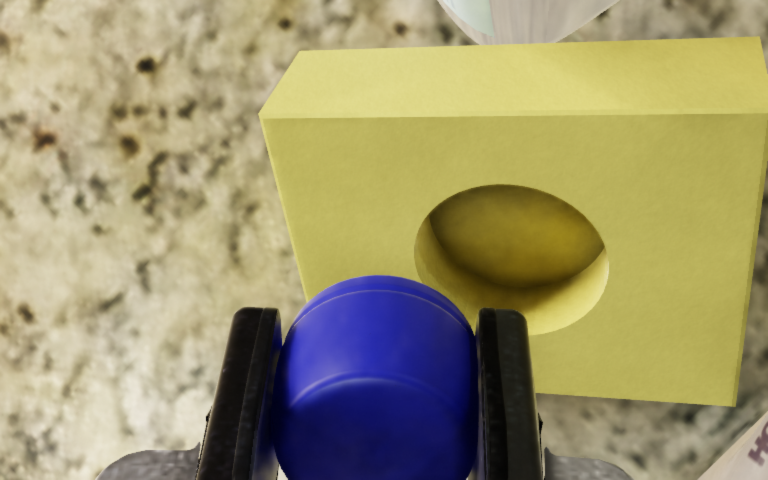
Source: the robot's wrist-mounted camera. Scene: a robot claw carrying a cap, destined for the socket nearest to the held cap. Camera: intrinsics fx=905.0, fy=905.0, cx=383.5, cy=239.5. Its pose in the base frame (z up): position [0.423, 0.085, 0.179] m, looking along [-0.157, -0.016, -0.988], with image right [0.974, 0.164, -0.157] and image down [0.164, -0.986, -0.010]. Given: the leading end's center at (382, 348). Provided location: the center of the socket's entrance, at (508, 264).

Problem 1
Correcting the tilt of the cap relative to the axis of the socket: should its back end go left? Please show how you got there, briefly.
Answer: Leading end at (382, 348)
20 mm back along its center line: (375, 437)
If it were straight, that would be at (350, 447)
The difference has a component of 22.4 px right
At about 7.12 px/mm, that's 22.4 / 7.12 = 3.1 mm
Its back end leans asin(3.1 / 20) = 9° that way, so its leading end points left
=> yes

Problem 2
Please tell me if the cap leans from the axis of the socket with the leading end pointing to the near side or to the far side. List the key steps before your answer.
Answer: If it were straight, the cap would be seen about 47° from end-on
It's seen about 38° from end-on
Its back end leans 47 - 38 = 9° to the near side, so its leading end points to the far side
=> far side

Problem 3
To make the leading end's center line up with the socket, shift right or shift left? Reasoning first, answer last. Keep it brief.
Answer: Leading end at (382, 348), socket at (508, 264)
Gap along the axis ≈ 26.5 mm
Pushed straight in, it lands at (415, 246)
Its miss has a component of 95.1 px left
Scale that way ≈ 5.6 px/mm
Offset = 95.1 / 5.6 = 17.0 mm
=> right

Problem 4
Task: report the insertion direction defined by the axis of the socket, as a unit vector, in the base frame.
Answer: [0.00, 0.62, -0.78]

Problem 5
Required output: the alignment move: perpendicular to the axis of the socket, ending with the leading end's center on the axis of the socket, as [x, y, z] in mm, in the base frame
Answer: [17.0, -0.5, -0.4]

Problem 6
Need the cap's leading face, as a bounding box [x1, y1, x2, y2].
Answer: [289, 270, 476, 419]

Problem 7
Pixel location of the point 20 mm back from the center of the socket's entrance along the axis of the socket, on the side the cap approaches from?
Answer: (494, 342)

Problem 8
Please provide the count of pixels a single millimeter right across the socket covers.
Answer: 5.7

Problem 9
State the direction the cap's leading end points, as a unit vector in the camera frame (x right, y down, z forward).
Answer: [0.05, -0.51, 0.86]
